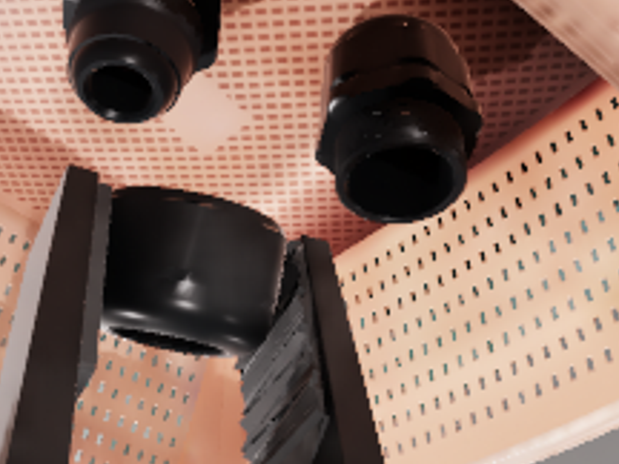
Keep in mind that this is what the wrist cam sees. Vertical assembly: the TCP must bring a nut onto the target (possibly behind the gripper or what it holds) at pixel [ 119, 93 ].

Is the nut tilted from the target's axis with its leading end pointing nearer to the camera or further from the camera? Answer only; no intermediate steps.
Nearer
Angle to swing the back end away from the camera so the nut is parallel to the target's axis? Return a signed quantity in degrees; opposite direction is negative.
-22
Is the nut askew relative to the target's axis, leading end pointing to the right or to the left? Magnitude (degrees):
Right, 1 degree
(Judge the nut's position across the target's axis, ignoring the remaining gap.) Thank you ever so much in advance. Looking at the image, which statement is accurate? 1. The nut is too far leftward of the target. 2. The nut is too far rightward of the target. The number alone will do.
2
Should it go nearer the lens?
Yes
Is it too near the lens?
No
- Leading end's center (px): (193, 219)
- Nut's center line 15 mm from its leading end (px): (178, 288)
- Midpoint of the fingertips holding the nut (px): (177, 255)
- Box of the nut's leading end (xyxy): [102, 184, 285, 247]
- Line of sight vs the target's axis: 45 degrees
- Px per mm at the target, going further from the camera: 3.1
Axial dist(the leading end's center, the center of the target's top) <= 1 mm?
No
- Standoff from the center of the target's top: 28.1 mm
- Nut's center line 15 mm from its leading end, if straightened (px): (183, 278)
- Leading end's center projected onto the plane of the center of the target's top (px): (209, 123)
